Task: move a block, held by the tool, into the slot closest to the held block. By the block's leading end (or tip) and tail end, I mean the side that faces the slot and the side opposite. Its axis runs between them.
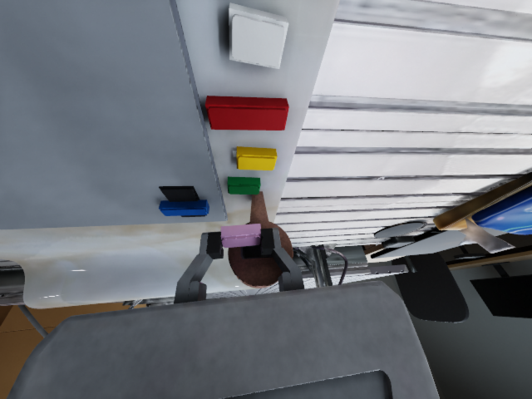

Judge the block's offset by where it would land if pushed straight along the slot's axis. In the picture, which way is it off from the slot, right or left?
left

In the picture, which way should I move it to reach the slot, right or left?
right

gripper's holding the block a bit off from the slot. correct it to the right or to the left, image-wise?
to the right

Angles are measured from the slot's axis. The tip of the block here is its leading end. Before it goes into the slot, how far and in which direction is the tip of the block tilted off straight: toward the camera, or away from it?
12° toward the camera

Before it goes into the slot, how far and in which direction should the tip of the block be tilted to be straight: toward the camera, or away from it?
12° away from the camera

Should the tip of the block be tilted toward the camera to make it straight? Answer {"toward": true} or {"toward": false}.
{"toward": false}

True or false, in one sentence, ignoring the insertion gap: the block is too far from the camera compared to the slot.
True, it is too far from the camera.

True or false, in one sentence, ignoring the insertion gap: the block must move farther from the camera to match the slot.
False, it must not move farther from the camera.
